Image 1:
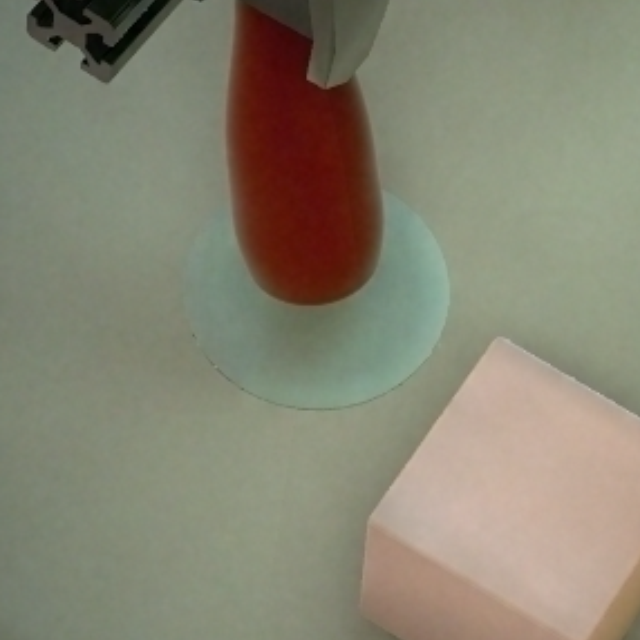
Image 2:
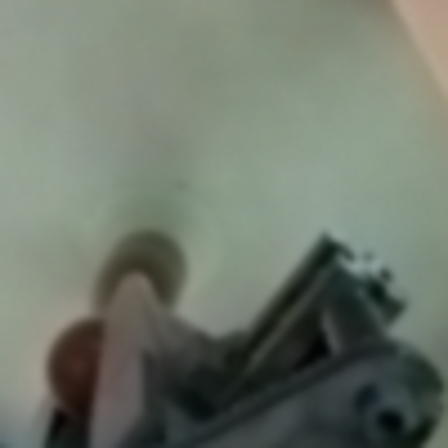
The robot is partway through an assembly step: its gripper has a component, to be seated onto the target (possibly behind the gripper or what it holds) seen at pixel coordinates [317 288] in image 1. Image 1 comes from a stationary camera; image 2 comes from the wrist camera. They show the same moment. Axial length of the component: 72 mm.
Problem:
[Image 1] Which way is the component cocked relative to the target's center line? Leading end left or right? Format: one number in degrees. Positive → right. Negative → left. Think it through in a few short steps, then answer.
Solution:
Leading end at [314, 258]
30 mm back along its center line: [292, 90]
If it were straight, that would be at [319, 142]
The difference has a component of 29.5 px left
At about 8.48 px/mm, that's 29.5 / 8.48 = 3.5 mm
Its tail end leans asin(3.5 / 30) = 7° that way, so its leading end points right
=> +7
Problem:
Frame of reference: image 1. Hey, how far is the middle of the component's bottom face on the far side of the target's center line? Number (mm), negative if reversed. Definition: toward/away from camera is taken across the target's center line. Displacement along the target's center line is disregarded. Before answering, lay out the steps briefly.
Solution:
Image 1: leading end at [314, 258], target at [317, 288]
Image 2: leading end at [150, 263], target at [153, 245]
Let g be the gap along the axis, d the offset away from image 1's camera, and s the offset to the right in image 1
s ≈ -0.6 mm
In image 1 it looks 3.7 mm out along the axis: 0.45 g + 0.89 d = 3.7
In image 2 it looks 4.0 mm out along the axis: 0.51 g - 0.86 d - 0.02 s = 4.0
Solving: g = 8.0 mm, d = 0.1 mm
=> +0.1
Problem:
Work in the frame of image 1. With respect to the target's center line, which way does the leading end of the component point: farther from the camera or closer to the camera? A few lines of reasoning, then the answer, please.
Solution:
Leading end at [314, 258]
30 mm back along its center line: [292, 90]
If it were straight, that would be at [319, 142]
The difference has a component of 55.6 px farther from the camera
At about 7.33 px/mm, that's 55.6 / 7.33 = 7.6 mm
Its tail end leans asin(7.6 / 30) = 15° that way, so its leading end points closer to the camera
=> Closer
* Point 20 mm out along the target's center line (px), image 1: [320, 214]
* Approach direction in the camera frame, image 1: [-0.09, 0.44, 0.90]
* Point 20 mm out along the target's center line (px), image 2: [150, 293]
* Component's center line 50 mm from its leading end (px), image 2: [109, 342]
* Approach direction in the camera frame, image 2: [0.11, -0.43, 0.90]
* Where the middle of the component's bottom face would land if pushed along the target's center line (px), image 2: [151, 245]
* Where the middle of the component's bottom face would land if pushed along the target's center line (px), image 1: [312, 287]
